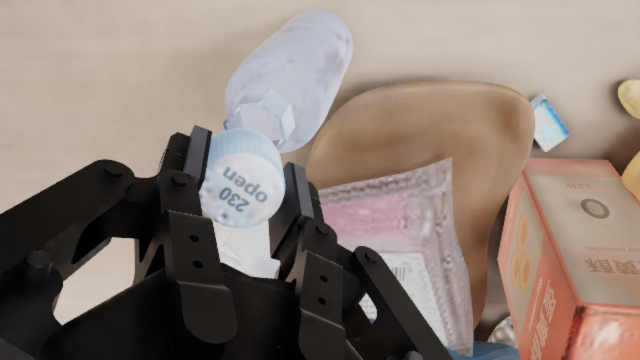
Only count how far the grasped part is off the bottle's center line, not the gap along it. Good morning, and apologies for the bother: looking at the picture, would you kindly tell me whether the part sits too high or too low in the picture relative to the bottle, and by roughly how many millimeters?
Too low, by 6.4 mm
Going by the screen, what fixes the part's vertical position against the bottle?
Bring it higher
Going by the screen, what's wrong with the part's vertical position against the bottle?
It's low
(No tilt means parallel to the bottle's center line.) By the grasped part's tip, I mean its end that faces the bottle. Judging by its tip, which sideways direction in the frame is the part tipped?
Left
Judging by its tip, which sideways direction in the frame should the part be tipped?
Right
